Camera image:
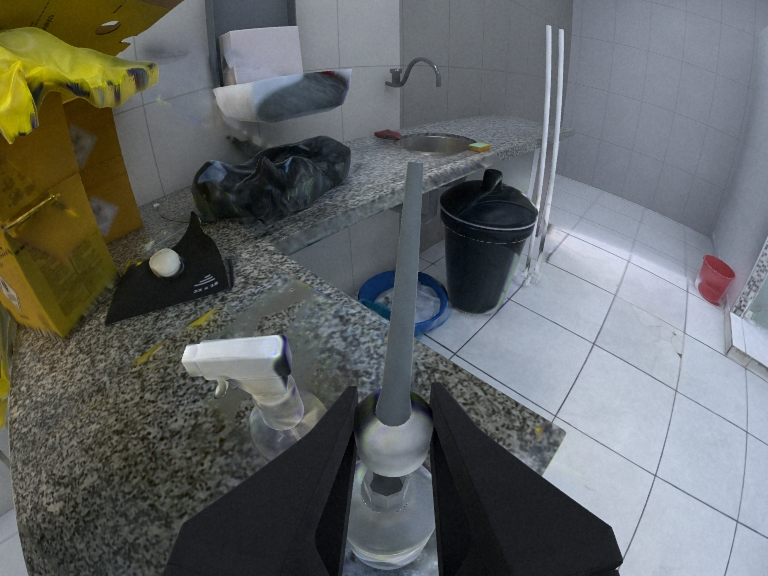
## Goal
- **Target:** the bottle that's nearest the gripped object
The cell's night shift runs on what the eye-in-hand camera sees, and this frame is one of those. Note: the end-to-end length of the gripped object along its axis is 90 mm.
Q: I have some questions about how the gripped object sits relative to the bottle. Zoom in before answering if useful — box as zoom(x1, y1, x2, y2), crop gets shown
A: zoom(220, 250, 530, 560)
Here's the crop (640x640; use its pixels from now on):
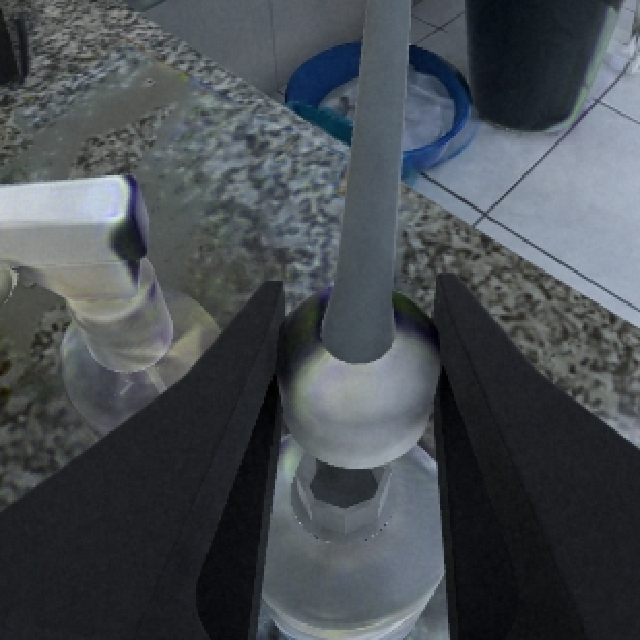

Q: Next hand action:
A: Move the gripped object 2.5 mm left. Then push it straight on.

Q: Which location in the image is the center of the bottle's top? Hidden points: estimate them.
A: (343, 471)

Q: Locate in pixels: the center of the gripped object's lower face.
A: (357, 401)

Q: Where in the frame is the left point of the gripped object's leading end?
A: (282, 400)

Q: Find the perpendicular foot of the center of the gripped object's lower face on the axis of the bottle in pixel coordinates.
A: (342, 400)

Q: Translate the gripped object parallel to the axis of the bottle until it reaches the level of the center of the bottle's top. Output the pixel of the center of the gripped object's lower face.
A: (355, 471)

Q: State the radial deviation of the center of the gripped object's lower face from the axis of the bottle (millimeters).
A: 2.5
